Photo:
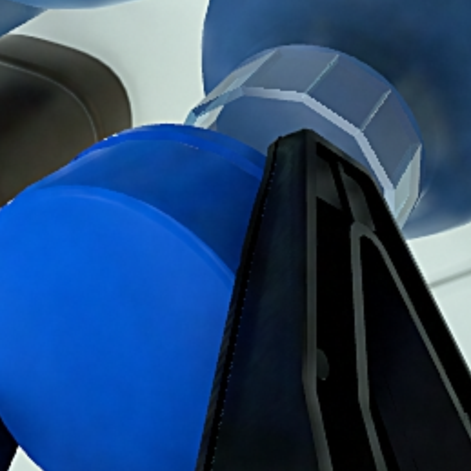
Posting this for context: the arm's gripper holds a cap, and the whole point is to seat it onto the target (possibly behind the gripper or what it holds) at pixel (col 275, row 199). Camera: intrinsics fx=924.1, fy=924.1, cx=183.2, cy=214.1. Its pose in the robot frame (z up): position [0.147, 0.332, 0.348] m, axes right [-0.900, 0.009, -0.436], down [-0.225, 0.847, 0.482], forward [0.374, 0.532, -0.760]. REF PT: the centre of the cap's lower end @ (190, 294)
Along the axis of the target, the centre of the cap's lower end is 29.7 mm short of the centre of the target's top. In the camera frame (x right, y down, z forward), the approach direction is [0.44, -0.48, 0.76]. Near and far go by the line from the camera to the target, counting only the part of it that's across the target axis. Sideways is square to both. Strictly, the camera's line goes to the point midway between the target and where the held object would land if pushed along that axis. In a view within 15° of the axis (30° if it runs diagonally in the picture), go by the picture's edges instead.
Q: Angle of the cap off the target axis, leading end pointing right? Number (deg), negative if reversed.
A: 6.7
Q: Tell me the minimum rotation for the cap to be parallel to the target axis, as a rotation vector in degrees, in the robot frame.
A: [-8, -3, 0]
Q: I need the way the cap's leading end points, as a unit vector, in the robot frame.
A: [-0.05, 0.15, -0.99]
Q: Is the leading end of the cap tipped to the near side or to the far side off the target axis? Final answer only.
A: Far side
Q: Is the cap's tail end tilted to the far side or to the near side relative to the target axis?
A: Near side
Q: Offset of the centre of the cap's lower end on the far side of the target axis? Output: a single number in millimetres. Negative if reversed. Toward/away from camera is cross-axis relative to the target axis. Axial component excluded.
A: -2
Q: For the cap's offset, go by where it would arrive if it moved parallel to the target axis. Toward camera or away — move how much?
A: 2 mm away from the camera.
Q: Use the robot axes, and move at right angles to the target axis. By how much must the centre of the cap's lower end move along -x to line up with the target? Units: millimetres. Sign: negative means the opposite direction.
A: 0
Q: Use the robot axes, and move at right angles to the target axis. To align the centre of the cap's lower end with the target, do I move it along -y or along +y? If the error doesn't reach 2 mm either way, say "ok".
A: +y
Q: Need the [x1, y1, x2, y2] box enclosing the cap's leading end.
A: [47, 124, 360, 448]
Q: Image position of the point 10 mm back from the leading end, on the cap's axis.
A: (149, 330)
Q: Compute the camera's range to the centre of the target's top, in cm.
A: 13.8 cm
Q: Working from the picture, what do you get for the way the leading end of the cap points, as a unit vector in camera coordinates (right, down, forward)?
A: [0.48, -0.34, 0.81]
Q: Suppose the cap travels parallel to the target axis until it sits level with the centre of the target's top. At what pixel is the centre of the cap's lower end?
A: (277, 184)
